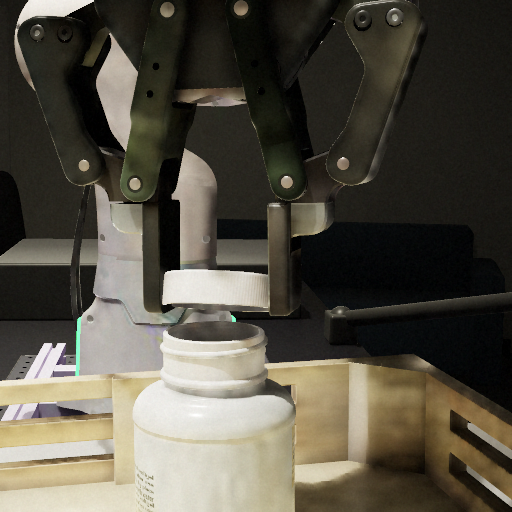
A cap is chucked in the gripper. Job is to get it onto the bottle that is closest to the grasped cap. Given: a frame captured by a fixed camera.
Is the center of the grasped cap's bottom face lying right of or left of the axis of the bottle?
right

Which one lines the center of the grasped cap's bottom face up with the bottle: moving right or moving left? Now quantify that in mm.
left, 2.5 mm

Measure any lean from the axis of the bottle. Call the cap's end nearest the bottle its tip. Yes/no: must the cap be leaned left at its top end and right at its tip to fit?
yes

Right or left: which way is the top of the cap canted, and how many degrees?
Right, 3.5 degrees

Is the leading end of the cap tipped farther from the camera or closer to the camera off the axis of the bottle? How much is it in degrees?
closer, 14.3°

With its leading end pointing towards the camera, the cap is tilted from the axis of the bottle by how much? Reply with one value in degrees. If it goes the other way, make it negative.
14.3
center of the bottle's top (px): [213, 331]
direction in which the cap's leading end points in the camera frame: [-0.05, 0.99, -0.11]
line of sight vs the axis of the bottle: 77.5°
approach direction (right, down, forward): [0.00, 0.99, 0.14]
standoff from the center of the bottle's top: 8.1 mm
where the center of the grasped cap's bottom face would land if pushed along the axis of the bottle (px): [221, 330]
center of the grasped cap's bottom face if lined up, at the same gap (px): [213, 308]
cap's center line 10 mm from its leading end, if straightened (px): [220, 279]
